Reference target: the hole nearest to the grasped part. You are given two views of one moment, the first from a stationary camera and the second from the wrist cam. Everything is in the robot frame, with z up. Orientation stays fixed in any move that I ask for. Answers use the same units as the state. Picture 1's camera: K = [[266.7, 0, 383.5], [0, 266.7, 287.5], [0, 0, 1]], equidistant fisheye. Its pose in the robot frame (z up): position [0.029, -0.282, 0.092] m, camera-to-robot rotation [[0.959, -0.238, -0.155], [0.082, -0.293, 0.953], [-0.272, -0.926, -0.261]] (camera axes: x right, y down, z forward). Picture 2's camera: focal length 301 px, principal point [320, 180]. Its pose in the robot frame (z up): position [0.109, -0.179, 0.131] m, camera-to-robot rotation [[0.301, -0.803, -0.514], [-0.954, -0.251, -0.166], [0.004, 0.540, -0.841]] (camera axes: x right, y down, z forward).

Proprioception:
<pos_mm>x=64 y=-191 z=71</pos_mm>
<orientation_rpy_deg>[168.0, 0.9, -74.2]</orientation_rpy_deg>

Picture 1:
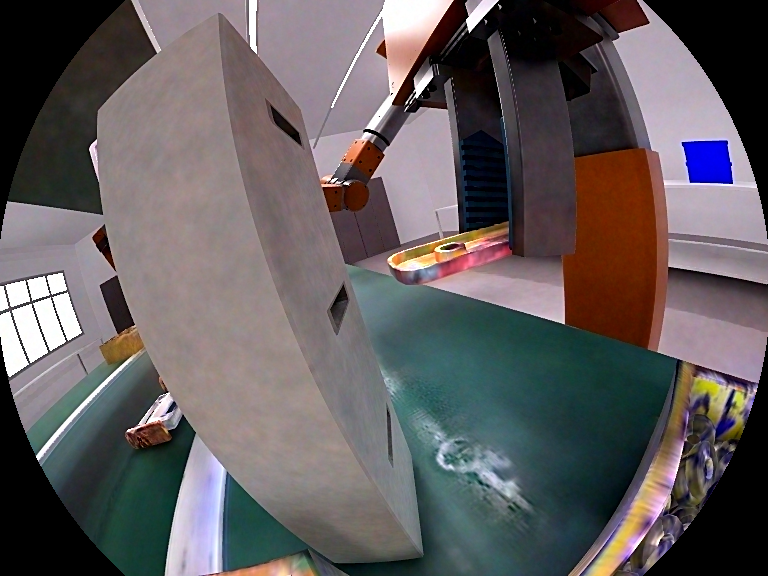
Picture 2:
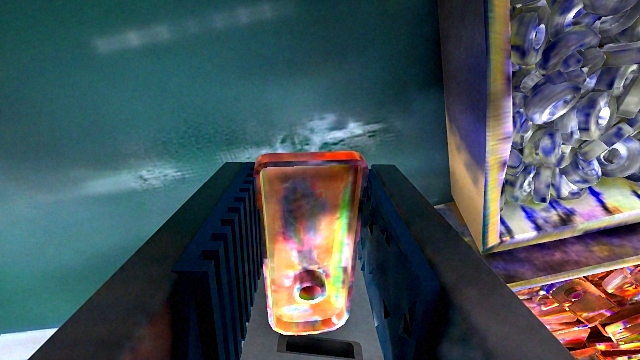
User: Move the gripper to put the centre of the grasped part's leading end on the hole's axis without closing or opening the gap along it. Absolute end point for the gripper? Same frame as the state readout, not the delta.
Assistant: x=65 y=-198 z=68
